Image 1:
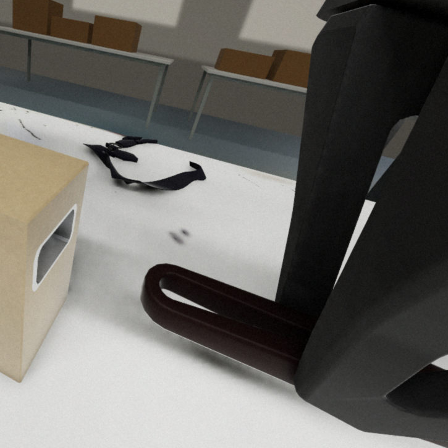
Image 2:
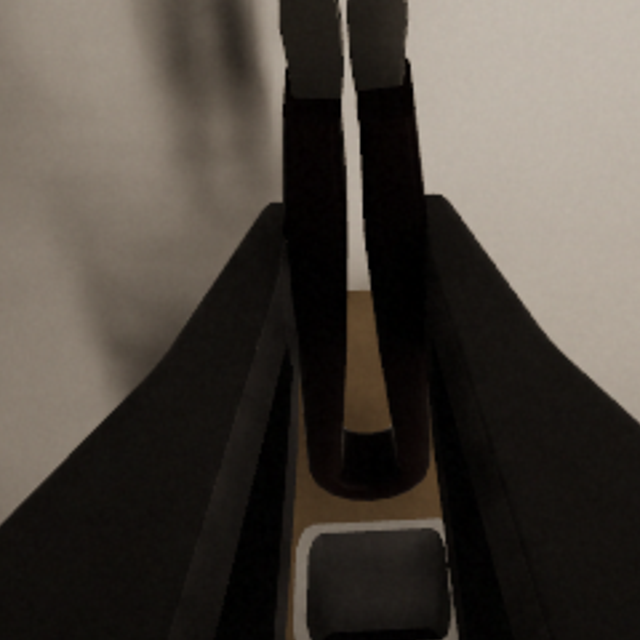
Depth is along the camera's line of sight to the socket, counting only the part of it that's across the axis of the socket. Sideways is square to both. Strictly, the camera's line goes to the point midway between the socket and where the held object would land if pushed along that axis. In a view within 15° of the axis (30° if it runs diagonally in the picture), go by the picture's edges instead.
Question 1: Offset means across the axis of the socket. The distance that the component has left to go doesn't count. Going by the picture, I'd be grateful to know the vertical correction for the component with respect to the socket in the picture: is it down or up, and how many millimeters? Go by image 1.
Up, 1.0 mm
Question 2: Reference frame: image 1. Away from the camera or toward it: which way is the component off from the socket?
away
